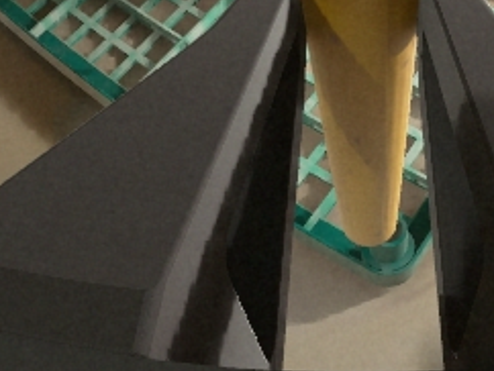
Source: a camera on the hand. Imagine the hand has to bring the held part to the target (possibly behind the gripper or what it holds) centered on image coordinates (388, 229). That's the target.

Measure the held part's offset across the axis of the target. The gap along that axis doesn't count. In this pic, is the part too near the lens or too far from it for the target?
Too near
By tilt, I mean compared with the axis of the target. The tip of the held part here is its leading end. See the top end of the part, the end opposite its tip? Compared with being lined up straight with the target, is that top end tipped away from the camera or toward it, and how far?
Toward the camera, 8.2 degrees.
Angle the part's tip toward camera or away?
toward
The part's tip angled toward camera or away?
away
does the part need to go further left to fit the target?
no
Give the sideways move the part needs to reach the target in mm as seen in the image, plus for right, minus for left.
+7 mm
